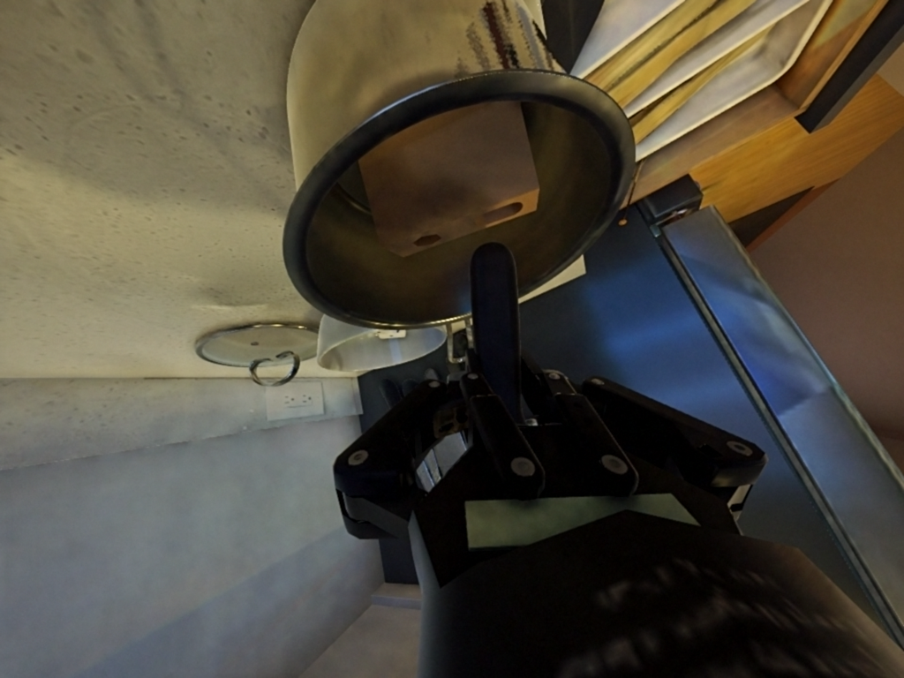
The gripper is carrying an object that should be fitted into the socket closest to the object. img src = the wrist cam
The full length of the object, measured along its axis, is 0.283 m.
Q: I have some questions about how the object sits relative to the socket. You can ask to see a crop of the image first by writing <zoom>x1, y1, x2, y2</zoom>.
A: <zoom>350, 150, 640, 440</zoom>
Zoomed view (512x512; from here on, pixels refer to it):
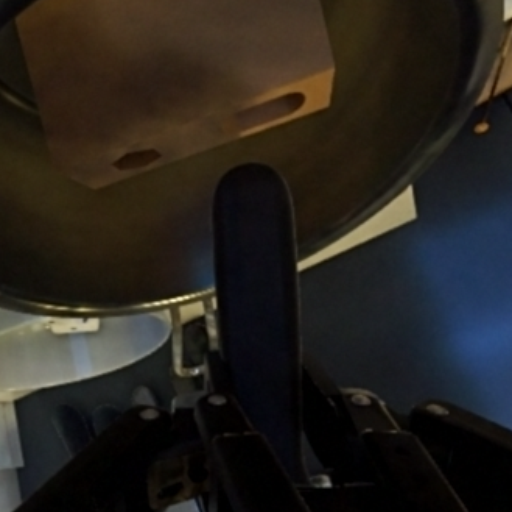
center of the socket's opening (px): (263, 114)
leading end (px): (248, 167)
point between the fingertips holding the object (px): (255, 375)
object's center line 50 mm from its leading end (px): (257, 297)
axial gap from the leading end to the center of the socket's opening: 16 mm
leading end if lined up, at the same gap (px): (273, 157)
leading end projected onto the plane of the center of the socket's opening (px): (238, 124)
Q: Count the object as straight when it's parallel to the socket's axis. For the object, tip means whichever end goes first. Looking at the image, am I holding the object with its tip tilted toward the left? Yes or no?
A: No
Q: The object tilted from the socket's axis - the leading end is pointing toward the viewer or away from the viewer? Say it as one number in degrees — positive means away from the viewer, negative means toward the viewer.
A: 14
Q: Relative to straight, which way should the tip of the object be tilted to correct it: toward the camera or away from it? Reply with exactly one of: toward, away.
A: toward
